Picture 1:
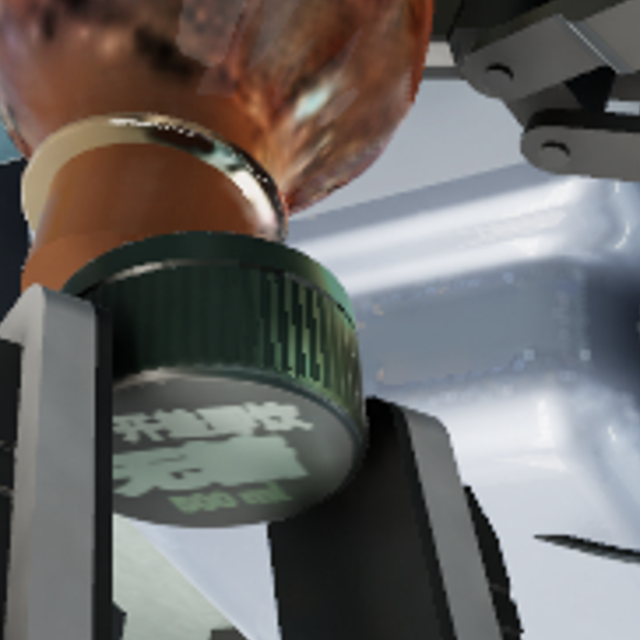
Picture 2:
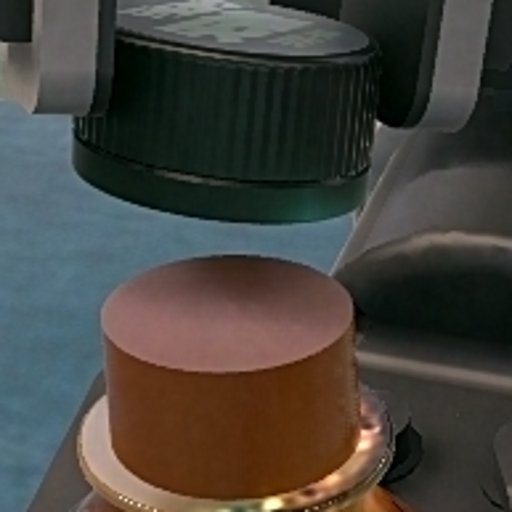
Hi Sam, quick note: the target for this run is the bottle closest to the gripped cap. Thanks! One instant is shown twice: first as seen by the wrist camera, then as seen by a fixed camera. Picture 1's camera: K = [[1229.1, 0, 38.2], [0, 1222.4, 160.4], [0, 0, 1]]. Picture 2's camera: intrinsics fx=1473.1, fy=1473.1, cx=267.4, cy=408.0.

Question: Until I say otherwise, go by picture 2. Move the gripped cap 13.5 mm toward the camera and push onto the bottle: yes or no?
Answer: No. Tilt the gripped cap's back end 8 degrees left and 6 degrees toward the camera, pivoting on its leading end. Then make that move, and guide it straight on.
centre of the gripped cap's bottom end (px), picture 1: [200, 324]
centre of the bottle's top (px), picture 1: [127, 305]
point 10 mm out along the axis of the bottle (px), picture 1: [110, 377]
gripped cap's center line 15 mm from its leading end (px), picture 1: [205, 454]
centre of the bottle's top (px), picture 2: [227, 308]
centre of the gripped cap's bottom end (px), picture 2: [220, 177]
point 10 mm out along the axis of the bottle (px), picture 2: [224, 215]
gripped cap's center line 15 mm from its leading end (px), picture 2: [236, 32]
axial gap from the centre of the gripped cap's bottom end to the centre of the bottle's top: 8.3 mm
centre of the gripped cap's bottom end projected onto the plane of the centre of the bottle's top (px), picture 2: [222, 250]
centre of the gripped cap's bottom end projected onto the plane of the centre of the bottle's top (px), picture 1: [211, 262]
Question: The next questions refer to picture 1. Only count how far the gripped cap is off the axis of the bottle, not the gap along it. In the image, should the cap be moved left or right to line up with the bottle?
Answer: Left
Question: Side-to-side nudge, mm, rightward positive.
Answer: -8.1 mm
